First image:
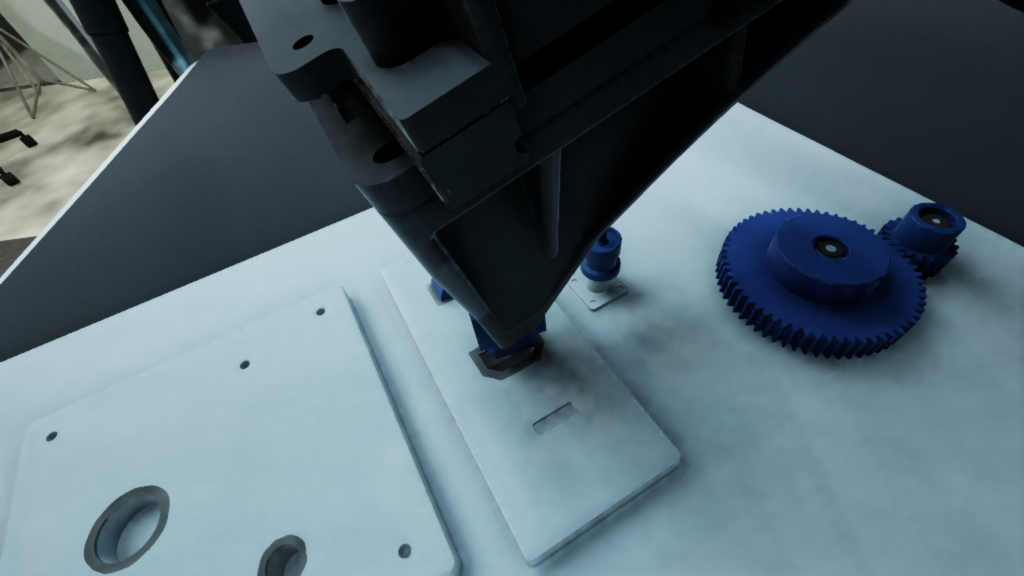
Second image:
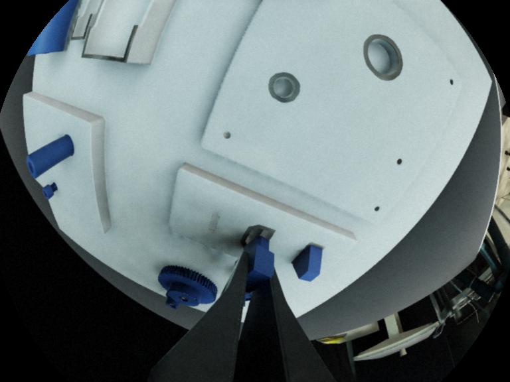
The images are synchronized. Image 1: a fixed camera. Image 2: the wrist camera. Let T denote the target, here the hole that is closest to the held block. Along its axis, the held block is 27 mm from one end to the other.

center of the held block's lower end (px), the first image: (512, 343)
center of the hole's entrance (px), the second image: (255, 238)
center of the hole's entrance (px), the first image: (509, 352)
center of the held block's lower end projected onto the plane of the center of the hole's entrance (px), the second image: (256, 241)
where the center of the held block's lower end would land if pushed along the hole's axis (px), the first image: (512, 347)
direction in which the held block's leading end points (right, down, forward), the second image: [0.09, -0.50, 0.86]
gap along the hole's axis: 2.9 mm
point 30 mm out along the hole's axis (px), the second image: (250, 281)
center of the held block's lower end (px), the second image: (255, 244)

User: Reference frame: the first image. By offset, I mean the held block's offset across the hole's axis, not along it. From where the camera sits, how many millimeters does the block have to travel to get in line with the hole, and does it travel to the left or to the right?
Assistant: 1.3 mm, to the left

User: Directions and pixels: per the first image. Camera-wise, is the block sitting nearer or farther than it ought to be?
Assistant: farther

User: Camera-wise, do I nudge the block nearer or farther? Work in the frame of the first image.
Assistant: nearer
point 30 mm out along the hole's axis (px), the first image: (498, 297)
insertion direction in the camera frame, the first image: [0.10, 0.63, 0.77]
